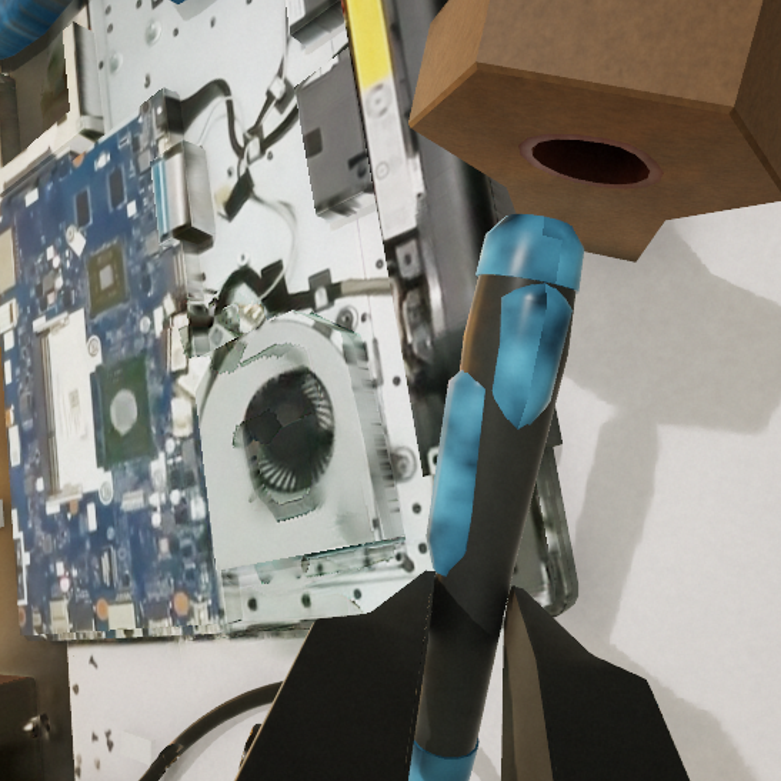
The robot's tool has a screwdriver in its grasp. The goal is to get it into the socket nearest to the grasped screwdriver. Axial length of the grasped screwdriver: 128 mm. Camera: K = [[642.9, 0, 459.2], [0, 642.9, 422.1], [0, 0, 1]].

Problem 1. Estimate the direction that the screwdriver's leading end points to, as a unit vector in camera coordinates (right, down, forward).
[0.17, -0.98, -0.12]

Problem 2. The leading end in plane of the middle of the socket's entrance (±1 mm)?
no

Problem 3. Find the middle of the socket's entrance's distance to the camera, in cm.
10.2 cm

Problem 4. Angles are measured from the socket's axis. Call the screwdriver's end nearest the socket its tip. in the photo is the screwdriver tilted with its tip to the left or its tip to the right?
left

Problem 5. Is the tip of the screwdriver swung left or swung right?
It's swung left.

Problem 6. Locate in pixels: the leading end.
x=538, y=222

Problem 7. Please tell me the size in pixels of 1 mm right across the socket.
7.0

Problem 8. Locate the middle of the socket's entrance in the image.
x=590, y=162

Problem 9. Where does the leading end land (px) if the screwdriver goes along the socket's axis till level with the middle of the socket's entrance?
x=555, y=155

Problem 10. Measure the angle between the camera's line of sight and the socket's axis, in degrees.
73°

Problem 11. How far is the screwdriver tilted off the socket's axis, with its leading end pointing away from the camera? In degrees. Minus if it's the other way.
-1

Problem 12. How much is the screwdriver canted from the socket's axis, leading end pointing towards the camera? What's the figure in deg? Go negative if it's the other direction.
1

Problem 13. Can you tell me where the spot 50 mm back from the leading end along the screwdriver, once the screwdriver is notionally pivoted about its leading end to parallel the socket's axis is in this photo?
x=459, y=545
